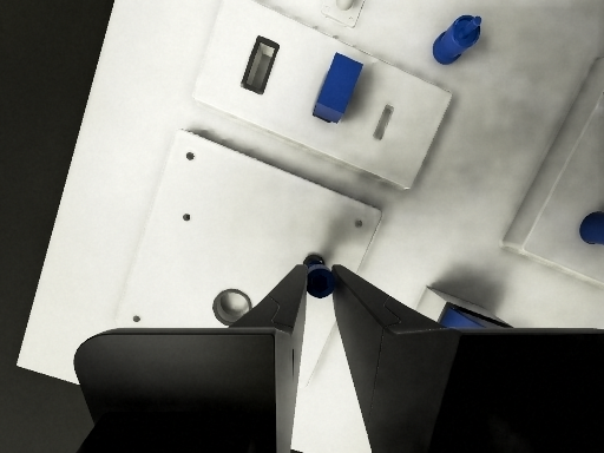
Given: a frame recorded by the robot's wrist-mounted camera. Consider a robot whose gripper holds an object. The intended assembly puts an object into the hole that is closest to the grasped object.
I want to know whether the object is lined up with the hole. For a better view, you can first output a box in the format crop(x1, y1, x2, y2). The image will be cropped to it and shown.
crop(270, 230, 390, 350)
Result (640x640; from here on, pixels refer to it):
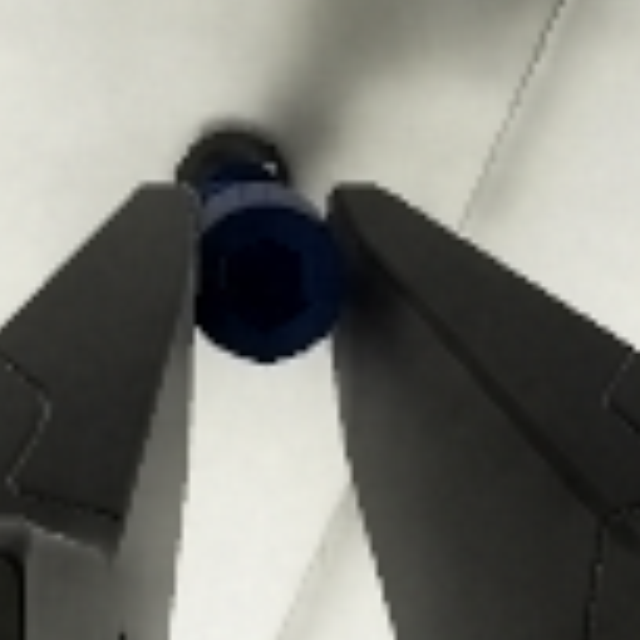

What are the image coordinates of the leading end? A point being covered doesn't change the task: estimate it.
[241, 200]

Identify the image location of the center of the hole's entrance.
[232, 188]

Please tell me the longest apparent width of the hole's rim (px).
89 px

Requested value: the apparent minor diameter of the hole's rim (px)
85 px

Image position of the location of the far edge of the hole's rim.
[244, 229]

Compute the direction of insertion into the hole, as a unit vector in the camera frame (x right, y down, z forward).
[-0.04, -0.15, 0.99]

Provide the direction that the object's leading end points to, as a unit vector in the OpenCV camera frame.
[-0.01, -0.06, 1.00]

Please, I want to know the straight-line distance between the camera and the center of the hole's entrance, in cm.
13.2 cm

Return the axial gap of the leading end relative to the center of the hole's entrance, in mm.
0.9 mm

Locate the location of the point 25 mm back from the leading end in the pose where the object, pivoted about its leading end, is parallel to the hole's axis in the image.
[270, 297]

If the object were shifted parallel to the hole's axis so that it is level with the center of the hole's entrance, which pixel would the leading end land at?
[241, 197]

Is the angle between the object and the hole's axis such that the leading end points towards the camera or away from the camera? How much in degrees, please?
Away, 5°

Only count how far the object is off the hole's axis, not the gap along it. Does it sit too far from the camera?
Yes.

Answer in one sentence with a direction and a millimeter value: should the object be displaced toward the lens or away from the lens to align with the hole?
It should be displaced 1.1 mm toward the lens.
